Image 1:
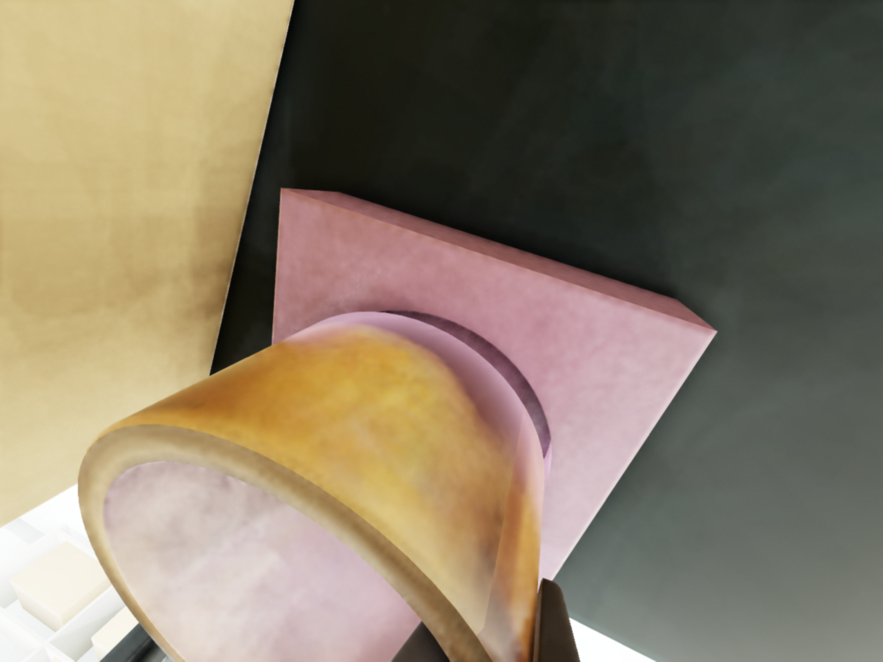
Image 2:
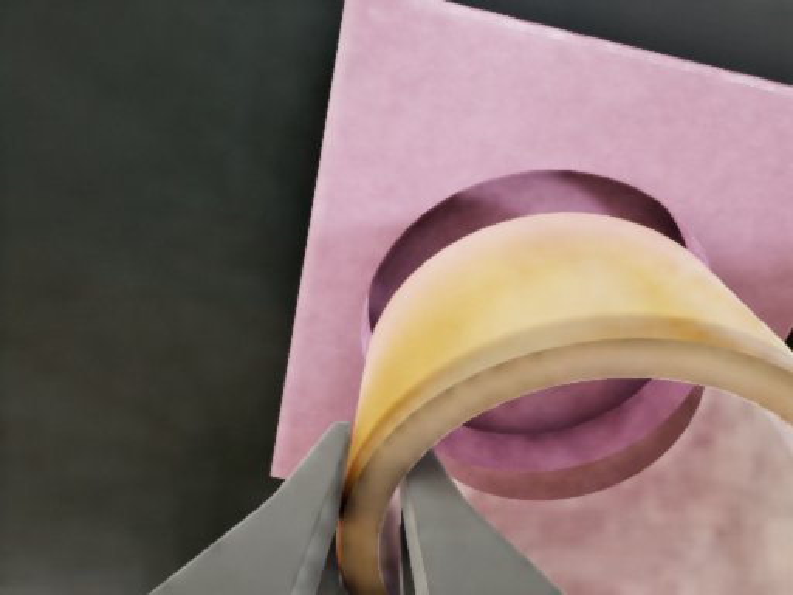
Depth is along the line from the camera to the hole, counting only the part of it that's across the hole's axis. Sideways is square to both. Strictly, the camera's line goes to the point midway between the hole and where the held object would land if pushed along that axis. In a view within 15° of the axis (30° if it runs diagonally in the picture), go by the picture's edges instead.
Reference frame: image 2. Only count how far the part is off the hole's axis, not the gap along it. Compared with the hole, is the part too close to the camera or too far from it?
Too far
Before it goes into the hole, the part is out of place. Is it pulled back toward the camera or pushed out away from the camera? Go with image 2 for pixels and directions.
Pushed out
